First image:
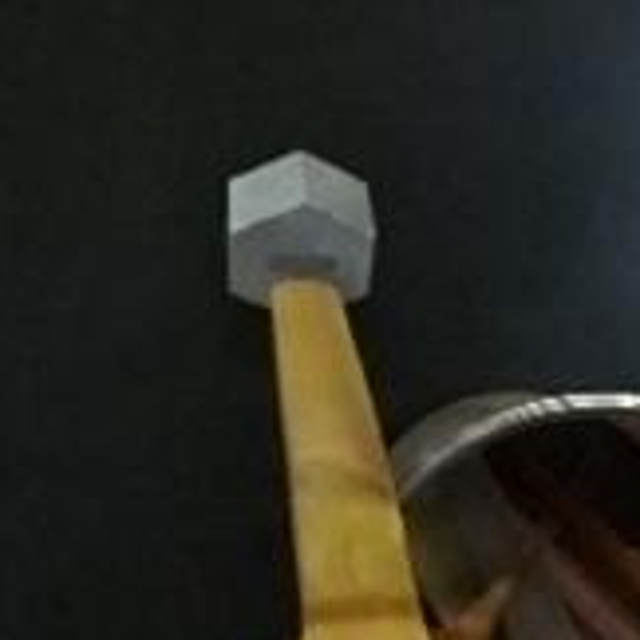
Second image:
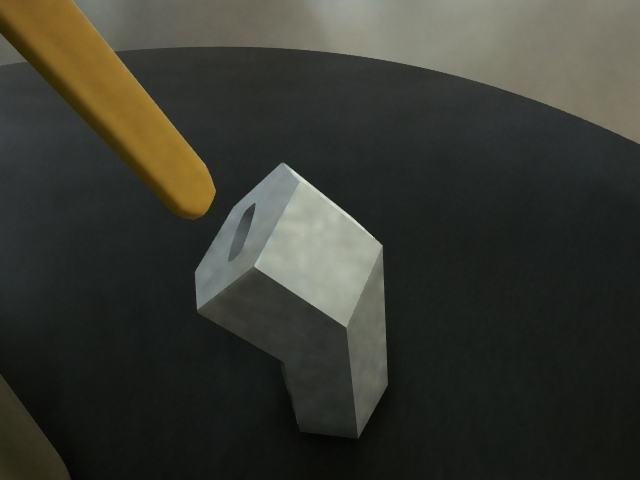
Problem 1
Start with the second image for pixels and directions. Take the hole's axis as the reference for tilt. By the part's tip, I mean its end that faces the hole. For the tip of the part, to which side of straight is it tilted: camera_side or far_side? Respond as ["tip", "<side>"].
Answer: ["tip", "far_side"]
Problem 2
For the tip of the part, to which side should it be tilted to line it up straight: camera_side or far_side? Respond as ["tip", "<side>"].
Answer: ["tip", "camera_side"]
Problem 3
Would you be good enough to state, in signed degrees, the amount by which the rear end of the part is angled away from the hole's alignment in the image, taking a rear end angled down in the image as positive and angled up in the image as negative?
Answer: -12°
